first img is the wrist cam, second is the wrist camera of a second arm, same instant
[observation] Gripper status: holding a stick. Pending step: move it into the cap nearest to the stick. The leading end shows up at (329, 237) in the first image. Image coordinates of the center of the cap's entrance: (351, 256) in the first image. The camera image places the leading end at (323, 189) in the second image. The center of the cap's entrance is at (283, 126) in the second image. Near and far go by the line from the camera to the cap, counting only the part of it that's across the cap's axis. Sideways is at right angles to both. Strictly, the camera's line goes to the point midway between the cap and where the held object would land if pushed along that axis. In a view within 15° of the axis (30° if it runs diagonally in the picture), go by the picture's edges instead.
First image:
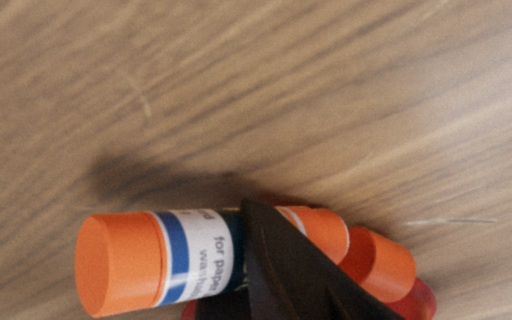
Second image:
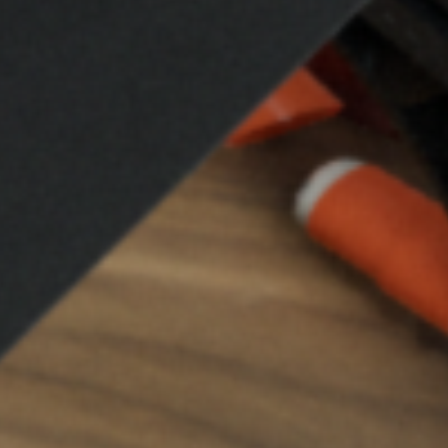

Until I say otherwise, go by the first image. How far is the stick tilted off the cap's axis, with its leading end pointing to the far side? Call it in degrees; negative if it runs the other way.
13

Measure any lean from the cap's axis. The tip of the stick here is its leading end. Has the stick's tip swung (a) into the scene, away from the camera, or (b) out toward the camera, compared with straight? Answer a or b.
a

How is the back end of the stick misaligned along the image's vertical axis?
Tilted down

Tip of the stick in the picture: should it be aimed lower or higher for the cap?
lower

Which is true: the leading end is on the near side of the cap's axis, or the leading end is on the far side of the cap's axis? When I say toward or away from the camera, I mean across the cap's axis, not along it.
Far side

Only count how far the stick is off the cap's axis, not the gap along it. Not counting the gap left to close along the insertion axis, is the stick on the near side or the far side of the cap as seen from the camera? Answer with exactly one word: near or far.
far

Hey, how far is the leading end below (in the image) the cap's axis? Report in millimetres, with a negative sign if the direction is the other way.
-3.8

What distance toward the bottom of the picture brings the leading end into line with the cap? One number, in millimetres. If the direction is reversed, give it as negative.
3.8
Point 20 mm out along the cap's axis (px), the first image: (315, 242)
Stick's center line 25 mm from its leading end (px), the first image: (285, 242)
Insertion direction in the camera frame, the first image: [0.79, 0.39, 0.47]
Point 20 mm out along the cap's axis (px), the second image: (379, 218)
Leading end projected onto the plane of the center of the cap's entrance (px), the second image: (266, 133)
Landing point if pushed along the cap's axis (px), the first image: (350, 246)
